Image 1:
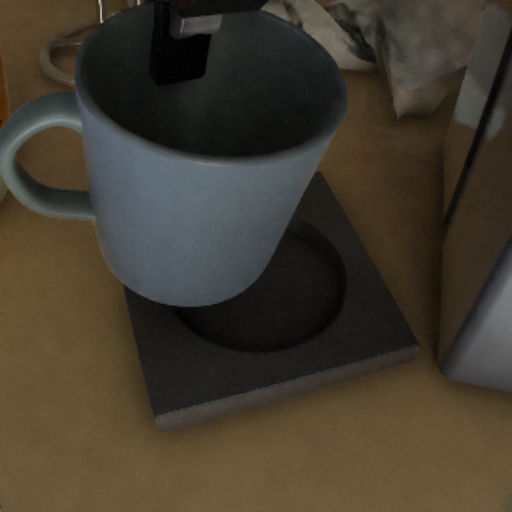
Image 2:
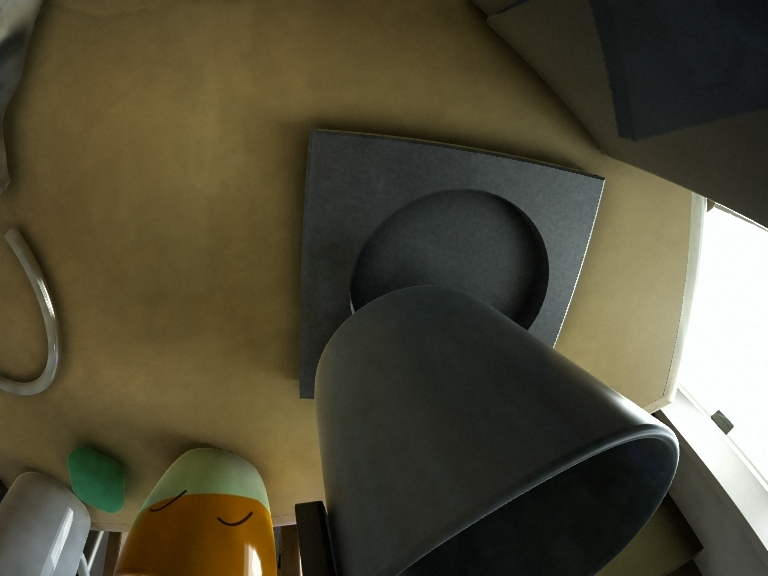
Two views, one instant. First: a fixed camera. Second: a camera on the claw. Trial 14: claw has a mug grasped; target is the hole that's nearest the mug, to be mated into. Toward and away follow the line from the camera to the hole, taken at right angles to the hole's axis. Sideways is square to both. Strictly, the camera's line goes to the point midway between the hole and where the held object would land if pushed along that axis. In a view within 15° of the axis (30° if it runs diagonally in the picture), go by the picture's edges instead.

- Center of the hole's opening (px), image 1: (255, 272)
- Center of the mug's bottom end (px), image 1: (185, 229)
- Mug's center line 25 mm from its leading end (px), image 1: (191, 192)
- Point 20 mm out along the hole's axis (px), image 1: (258, 243)
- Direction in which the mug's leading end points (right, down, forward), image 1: [-0.28, 0.47, 0.84]
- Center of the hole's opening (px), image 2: (455, 292)
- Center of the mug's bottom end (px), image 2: (415, 378)
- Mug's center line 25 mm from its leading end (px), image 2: (439, 417)
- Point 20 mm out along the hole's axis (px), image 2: (469, 316)
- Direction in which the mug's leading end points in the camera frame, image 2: [-0.26, -0.35, 0.90]
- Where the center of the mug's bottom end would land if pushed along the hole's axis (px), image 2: (407, 348)
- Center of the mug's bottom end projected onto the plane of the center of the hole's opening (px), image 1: (187, 260)
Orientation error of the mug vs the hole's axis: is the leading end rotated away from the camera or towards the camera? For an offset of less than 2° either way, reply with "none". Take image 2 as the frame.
none
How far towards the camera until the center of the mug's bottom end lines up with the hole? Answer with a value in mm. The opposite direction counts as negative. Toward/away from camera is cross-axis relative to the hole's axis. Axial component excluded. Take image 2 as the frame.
17.1
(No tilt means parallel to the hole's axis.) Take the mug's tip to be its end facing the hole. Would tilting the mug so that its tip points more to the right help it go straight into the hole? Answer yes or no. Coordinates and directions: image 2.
yes
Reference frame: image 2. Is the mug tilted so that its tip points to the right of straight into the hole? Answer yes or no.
no
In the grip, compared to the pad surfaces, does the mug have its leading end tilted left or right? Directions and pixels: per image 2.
Left
